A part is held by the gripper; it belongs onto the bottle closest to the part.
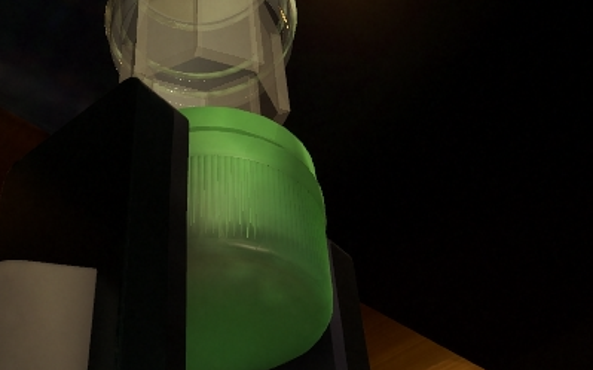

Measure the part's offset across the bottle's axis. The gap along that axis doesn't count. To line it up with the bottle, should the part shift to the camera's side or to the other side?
the camera's side

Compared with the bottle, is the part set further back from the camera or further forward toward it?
Further back

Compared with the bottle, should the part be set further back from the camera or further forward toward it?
Further forward
